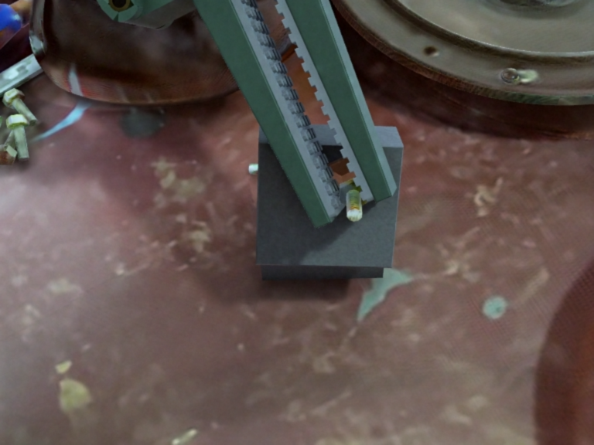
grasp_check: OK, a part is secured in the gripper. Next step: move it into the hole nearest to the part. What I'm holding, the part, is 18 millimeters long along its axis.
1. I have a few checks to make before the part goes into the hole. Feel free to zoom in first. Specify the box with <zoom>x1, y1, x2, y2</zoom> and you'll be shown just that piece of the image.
<zoom>290, 140, 390, 240</zoom>
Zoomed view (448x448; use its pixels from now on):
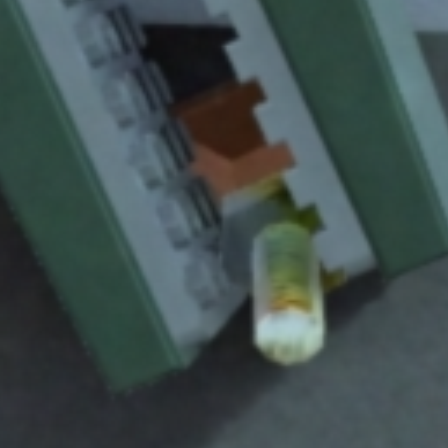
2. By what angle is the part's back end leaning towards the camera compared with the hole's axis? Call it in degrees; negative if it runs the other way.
1.5
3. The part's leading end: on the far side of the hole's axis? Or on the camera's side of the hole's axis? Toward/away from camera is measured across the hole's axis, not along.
Far side
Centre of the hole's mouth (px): [247, 150]
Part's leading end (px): [282, 229]
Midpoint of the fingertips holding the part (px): [280, 252]
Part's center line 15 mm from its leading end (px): [299, 318]
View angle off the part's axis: 21.5°
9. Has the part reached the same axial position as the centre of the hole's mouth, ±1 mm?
No
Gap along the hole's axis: 11.8 mm
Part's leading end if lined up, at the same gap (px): [260, 217]
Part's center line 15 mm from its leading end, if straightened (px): [302, 323]
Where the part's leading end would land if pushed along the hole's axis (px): [268, 161]
